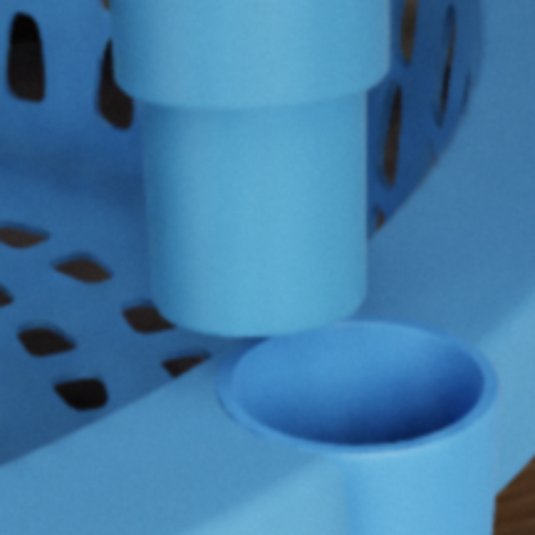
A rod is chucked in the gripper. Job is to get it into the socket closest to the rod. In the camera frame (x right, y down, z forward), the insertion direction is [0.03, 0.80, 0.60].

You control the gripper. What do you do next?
Tilt the rod's top 8° toward the camera, pivoting on its lower end. Shift the rod 8 mm right and 7 mm toward the camera. Then guide it straight in.

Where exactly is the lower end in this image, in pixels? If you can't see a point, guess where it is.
(259, 302)

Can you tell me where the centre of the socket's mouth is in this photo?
(357, 380)

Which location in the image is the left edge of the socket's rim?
(233, 381)

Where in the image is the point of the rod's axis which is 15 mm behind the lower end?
(253, 116)

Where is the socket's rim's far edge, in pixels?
(354, 322)

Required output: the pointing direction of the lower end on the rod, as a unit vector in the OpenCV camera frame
[0.04, 0.88, 0.48]

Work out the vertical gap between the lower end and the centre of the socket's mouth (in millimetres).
3 mm

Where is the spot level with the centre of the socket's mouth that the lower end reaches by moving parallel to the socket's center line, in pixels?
(260, 339)
